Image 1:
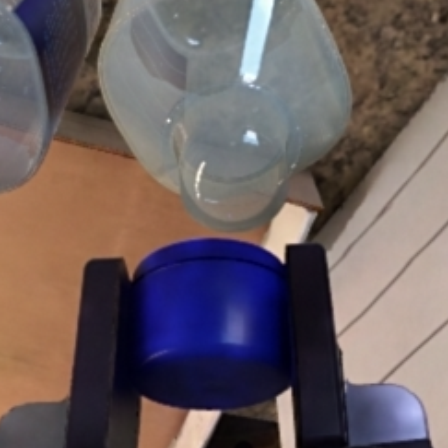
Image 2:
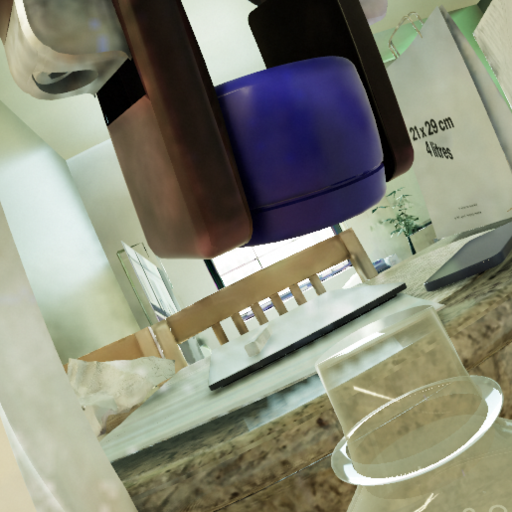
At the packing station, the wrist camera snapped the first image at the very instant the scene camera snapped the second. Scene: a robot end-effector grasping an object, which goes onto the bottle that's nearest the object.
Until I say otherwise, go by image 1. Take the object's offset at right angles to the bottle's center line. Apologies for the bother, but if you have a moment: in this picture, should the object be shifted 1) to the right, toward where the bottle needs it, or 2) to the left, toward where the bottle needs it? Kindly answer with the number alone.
1
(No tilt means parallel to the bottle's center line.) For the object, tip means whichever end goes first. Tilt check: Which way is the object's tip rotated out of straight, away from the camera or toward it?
The tip is rotated 19.2° toward the camera.
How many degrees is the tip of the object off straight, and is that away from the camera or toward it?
19.2°, toward the camera
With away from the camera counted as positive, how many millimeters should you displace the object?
-4.0 mm
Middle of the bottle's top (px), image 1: [234, 189]
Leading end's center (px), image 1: [210, 278]
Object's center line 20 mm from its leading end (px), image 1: [212, 377]
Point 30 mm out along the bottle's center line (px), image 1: [241, 283]
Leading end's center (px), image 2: [299, 215]
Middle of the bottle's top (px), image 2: [373, 335]
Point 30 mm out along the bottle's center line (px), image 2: [294, 179]
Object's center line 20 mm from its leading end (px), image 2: [261, 92]
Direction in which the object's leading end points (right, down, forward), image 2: [0.29, 0.92, 0.25]
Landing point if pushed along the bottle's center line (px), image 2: [365, 349]
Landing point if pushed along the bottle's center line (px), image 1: [209, 206]
